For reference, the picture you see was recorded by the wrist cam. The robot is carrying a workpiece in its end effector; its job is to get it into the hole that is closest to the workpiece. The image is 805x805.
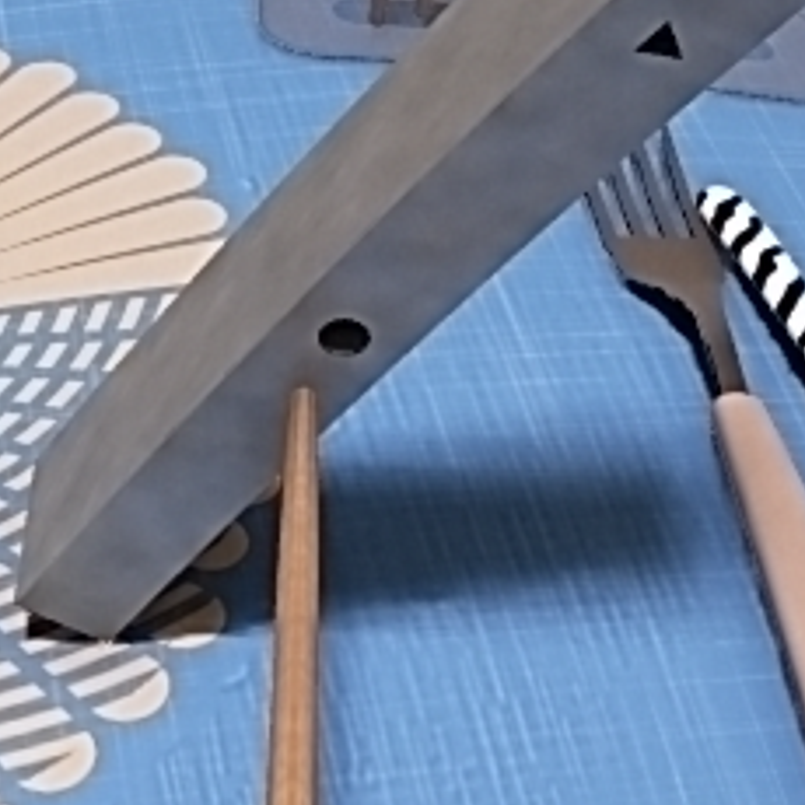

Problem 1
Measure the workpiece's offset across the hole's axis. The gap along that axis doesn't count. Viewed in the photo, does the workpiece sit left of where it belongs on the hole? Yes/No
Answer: Yes
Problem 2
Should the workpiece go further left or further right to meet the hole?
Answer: right
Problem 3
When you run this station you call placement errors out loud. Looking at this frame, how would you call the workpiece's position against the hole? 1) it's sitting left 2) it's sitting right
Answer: 1
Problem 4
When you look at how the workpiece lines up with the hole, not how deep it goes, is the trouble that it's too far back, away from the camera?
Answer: Yes
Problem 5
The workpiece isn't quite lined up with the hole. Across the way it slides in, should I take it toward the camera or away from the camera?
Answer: toward
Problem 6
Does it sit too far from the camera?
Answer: Yes.
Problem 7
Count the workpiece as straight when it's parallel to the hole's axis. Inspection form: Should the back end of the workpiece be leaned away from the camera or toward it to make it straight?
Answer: The back end should be leaned 5° away from the camera.
